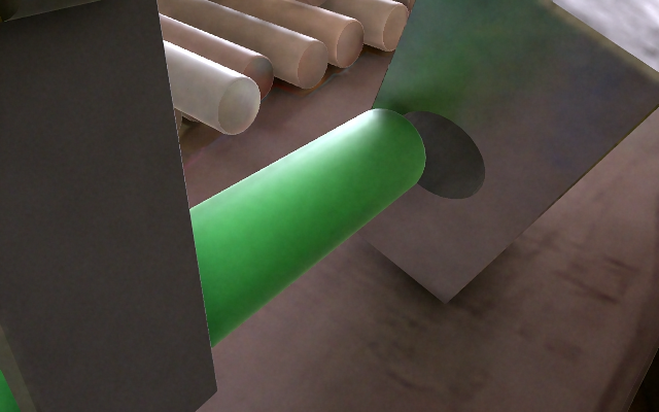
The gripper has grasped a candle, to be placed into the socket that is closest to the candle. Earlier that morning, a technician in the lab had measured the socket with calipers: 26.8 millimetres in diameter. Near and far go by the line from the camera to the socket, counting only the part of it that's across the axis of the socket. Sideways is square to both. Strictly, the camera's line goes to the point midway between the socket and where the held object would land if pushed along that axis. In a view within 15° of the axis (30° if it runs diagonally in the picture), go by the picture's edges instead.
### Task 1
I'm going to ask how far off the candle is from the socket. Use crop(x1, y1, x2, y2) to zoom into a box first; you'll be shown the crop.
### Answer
crop(170, 10, 570, 410)
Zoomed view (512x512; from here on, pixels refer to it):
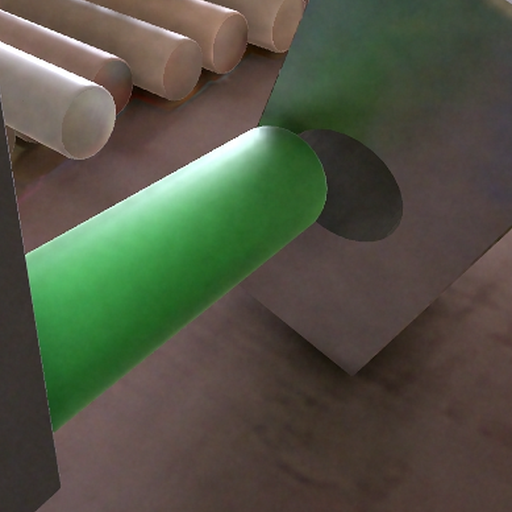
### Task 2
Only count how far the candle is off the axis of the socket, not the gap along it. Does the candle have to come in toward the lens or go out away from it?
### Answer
in
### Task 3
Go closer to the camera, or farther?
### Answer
Closer.
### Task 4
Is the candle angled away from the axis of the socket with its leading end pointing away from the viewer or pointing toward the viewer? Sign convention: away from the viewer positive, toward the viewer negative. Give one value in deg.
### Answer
16
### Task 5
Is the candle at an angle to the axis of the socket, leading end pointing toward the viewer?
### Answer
No
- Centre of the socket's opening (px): (340, 187)
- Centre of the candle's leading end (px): (278, 179)
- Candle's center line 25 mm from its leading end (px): (207, 227)
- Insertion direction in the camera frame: [0.61, -0.62, 0.49]
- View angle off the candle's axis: 38°
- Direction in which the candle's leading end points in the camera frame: [0.58, -0.41, 0.70]
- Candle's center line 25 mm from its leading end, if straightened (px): (202, 256)
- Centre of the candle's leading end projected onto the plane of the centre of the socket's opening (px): (287, 170)
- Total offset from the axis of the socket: 12.5 mm
